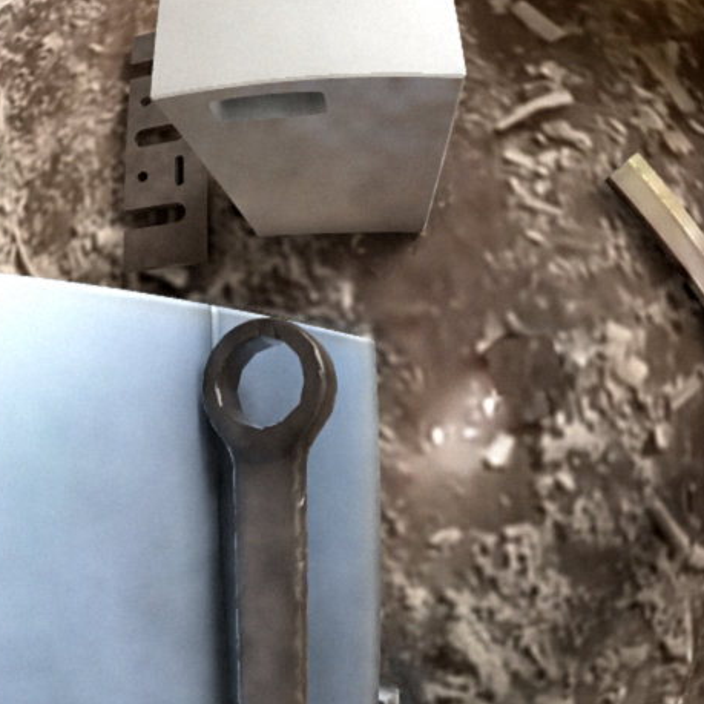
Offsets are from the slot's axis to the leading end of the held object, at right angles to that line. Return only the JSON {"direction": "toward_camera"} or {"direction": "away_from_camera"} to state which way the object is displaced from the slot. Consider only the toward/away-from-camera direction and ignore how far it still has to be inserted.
{"direction": "toward_camera"}
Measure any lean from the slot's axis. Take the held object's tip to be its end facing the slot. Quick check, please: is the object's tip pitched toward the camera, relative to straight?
No
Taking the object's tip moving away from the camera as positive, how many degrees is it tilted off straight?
7°
